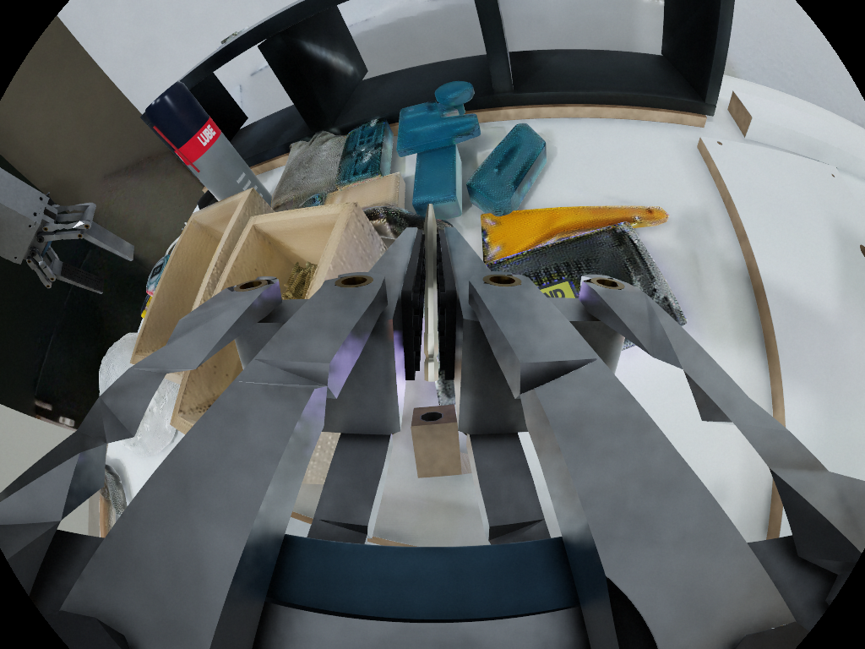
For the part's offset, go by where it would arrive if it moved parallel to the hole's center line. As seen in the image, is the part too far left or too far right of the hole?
Too far right
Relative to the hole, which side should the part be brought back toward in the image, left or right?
Left
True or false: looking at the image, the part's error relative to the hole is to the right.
True
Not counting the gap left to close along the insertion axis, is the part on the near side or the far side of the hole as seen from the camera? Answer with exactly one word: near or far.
near
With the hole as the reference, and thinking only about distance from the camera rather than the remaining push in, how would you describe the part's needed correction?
Further from the camera
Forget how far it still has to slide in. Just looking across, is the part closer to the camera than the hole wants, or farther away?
closer
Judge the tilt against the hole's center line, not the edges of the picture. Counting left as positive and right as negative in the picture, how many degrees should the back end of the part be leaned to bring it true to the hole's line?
5°
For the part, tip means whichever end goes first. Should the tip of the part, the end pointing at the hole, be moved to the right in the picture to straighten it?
Yes
